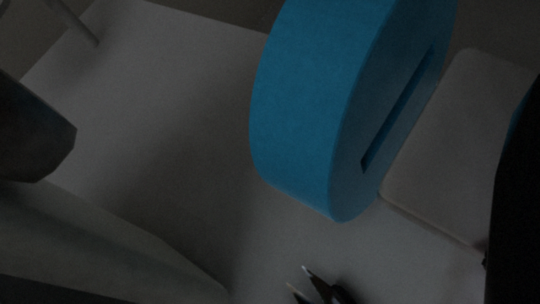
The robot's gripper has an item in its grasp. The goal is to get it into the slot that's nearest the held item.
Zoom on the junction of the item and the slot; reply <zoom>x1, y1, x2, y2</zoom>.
<zoom>270, 0, 540, 270</zoom>
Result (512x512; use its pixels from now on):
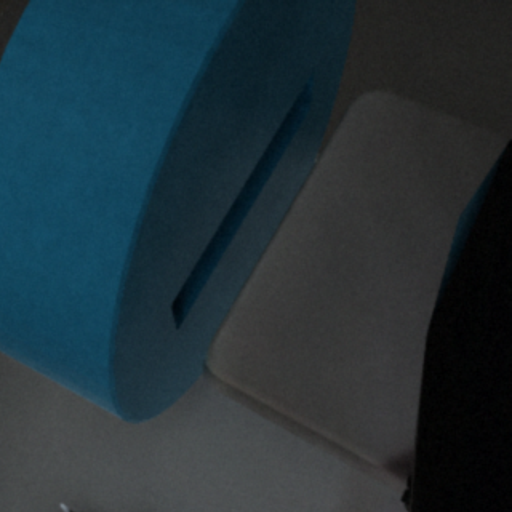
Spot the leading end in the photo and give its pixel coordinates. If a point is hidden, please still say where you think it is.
(278, 228)
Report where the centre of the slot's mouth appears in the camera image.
(246, 198)
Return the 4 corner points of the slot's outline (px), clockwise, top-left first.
(314, 68), (310, 108), (177, 331), (171, 305)
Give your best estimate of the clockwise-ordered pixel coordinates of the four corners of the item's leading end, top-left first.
(360, 84), (343, 121), (195, 372), (200, 356)
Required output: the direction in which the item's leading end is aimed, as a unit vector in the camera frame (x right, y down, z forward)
[-0.82, -0.47, 0.34]
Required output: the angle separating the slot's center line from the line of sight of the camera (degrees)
76°
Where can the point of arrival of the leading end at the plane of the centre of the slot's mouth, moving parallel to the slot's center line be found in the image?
(216, 206)
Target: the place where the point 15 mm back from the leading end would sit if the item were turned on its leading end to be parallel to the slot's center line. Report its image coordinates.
(352, 255)
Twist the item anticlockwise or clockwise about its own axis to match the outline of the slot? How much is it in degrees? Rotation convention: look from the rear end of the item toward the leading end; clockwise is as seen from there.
clockwise, 2°
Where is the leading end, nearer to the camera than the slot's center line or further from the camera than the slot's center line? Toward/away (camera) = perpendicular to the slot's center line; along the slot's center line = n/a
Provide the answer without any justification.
nearer
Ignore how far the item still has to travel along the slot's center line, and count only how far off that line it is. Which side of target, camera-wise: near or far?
Near.
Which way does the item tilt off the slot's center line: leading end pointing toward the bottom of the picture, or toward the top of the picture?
up
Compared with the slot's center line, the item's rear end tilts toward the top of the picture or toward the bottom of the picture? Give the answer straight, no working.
down
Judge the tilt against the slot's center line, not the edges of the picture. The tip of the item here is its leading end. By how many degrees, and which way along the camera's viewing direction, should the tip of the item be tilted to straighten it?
9° away from the camera
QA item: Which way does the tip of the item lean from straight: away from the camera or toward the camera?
The tip leans 9° toward the camera.
